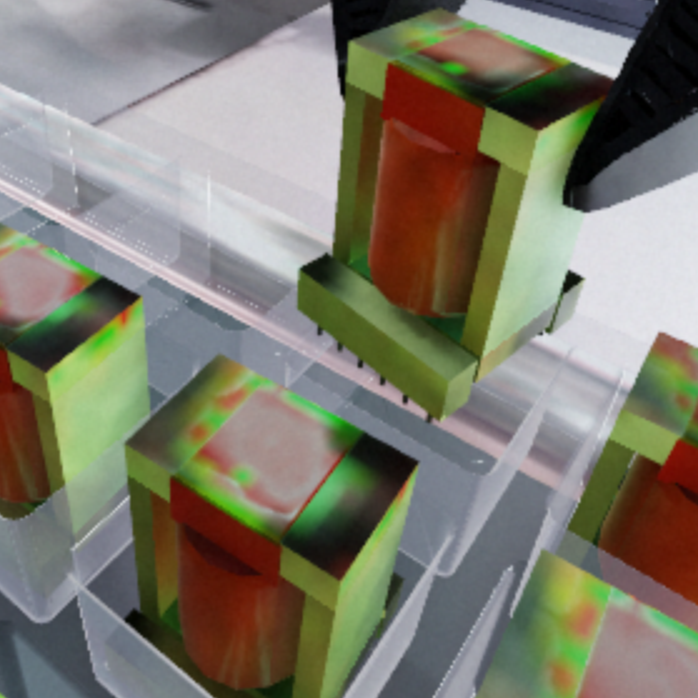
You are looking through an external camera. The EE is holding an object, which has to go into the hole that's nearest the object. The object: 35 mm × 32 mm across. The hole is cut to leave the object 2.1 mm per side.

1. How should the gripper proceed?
Turn the object 12 degrees counterclockwise, as seen from its upper end. Then push it straight in.
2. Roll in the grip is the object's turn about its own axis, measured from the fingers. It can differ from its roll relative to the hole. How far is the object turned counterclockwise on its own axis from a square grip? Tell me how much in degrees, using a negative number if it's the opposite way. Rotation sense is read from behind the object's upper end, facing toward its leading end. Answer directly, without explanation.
-12
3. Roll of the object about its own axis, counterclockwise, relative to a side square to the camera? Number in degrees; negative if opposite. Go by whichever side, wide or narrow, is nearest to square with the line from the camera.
-33
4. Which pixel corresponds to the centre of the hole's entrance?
(433,347)
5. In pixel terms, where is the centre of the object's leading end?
(430,334)
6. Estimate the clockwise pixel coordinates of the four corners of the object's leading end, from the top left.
(316,333), (432,261), (544,334), (429,425)
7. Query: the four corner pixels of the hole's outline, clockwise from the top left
(274,357), (393,248), (582,336), (488,482)
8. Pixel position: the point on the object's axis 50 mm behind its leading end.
(480,75)
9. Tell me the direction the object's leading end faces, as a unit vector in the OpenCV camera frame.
[-0.03, 0.79, 0.61]
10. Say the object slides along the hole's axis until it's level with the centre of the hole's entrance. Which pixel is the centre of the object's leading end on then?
(427,348)
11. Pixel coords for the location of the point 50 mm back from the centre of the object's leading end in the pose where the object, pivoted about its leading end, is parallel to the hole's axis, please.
(489,72)
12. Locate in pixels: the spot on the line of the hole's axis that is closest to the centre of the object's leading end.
(436,332)
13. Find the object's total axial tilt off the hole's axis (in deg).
2 degrees
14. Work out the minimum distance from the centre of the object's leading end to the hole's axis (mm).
1.1 mm
